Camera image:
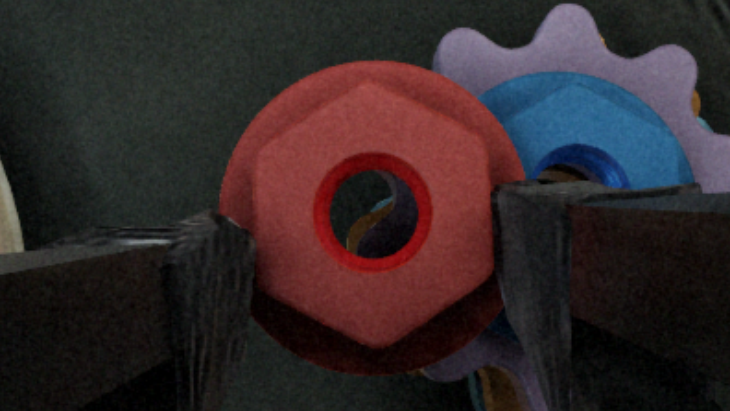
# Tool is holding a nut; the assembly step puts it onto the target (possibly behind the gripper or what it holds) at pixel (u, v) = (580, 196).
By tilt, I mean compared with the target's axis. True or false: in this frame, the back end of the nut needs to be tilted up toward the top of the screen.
True

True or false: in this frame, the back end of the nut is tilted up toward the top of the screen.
False

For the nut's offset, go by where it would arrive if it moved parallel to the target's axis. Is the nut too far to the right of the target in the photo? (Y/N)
N

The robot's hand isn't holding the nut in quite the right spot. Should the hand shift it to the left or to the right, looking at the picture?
It should shift it to the right.

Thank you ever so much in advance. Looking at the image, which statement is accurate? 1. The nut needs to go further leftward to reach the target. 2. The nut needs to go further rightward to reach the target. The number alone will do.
2

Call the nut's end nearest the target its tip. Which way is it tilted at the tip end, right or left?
right

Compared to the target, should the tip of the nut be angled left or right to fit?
Left.

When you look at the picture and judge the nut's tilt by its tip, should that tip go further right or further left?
The tip should go further left.

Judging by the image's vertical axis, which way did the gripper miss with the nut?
Down
